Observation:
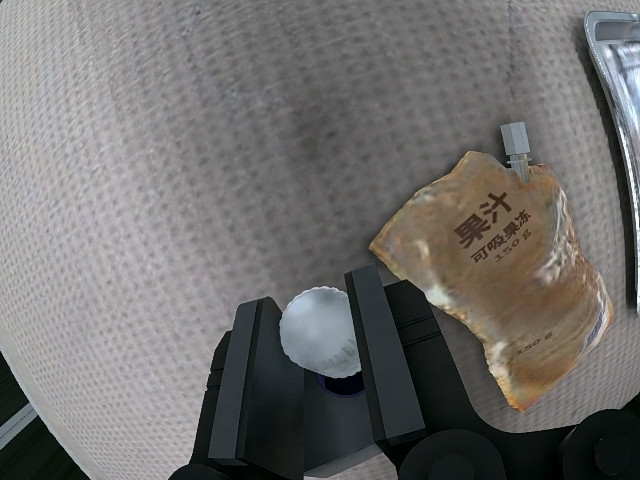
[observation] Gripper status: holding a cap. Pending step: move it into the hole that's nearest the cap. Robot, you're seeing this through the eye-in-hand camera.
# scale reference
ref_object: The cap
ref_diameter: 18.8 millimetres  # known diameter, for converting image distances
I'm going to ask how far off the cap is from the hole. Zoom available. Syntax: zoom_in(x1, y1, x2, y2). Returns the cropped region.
zoom_in(270, 280, 460, 470)
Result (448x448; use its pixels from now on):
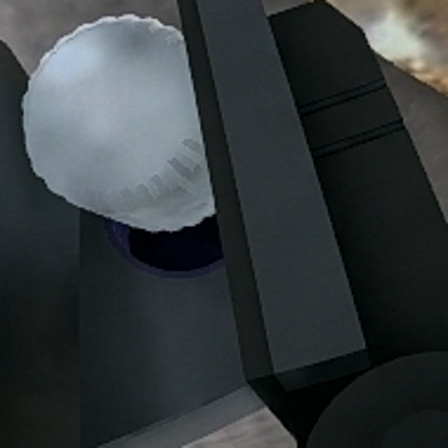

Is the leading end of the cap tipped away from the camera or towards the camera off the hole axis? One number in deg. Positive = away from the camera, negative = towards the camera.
11

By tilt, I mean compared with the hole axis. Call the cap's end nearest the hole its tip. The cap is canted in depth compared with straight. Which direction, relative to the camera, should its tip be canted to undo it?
Toward the camera
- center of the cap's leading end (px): [166, 151]
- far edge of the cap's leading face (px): [137, 83]
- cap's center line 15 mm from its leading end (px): [127, 120]
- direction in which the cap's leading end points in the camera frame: [0.31, 0.51, 0.80]
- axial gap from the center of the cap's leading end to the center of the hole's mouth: 15.3 mm
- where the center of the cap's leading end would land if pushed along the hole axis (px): [184, 200]
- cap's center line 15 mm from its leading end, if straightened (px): [141, 85]
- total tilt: 15°
